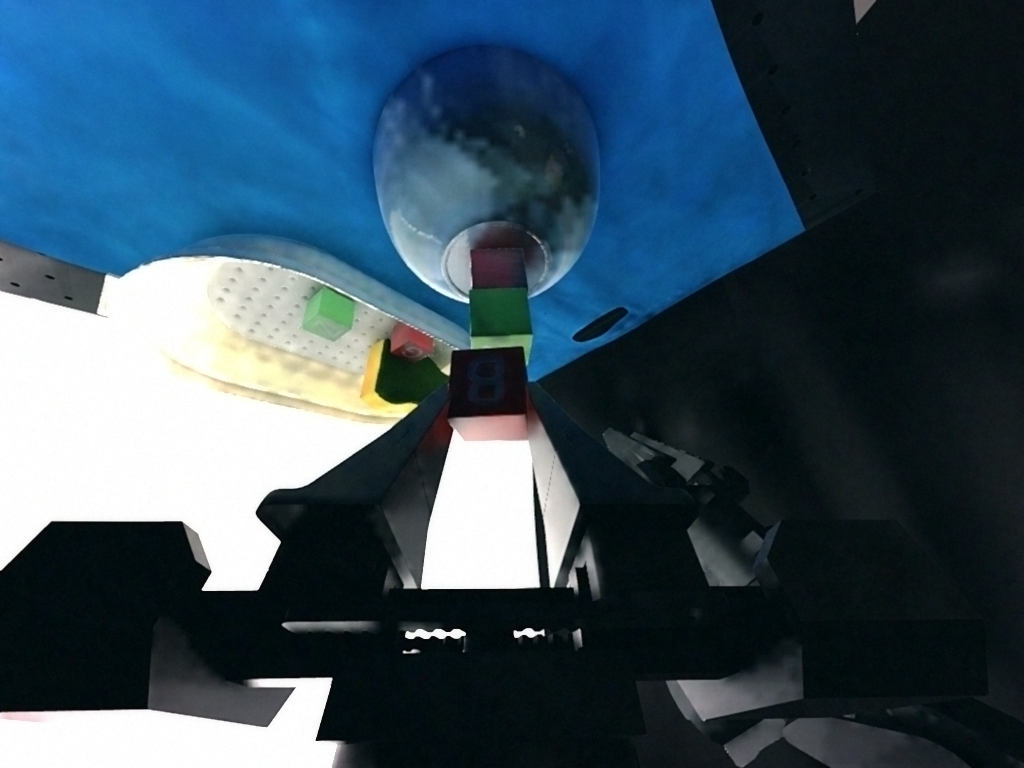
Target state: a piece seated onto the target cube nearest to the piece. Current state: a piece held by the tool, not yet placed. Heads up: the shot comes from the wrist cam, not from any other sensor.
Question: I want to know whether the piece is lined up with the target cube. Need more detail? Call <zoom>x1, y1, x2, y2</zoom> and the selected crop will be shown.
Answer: <zoom>350, 260, 570, 480</zoom>
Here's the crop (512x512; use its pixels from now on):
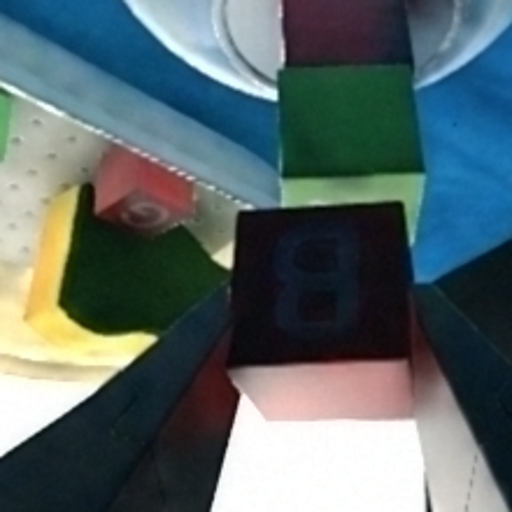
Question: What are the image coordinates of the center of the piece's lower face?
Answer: [332, 246]
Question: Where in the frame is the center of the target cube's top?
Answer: [352, 217]
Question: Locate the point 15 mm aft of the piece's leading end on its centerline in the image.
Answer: [330, 318]
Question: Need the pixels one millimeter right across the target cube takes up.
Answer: 4.6
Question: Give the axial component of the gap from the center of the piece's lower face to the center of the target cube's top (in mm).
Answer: 16.1
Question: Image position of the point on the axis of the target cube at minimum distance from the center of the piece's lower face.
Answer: [357, 283]
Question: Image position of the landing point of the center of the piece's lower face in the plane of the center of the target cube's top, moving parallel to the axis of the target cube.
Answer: [327, 176]
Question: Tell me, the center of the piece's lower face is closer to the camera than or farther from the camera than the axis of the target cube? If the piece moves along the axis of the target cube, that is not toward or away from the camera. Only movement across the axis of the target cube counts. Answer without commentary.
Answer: Closer
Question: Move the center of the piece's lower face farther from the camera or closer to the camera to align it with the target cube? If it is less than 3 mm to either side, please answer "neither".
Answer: Farther
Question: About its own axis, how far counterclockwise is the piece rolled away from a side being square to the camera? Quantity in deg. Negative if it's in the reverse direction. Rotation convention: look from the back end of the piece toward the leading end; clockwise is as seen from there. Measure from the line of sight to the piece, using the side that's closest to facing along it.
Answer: 10
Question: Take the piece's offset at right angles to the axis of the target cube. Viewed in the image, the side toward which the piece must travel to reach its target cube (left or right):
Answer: Right
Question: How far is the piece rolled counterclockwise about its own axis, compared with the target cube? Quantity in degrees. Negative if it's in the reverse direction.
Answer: 9
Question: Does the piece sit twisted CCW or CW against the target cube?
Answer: It sits twisted 9° CCW.
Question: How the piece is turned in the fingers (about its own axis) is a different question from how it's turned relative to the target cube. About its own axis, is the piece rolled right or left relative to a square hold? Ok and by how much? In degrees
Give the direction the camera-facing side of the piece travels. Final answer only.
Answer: 8° left
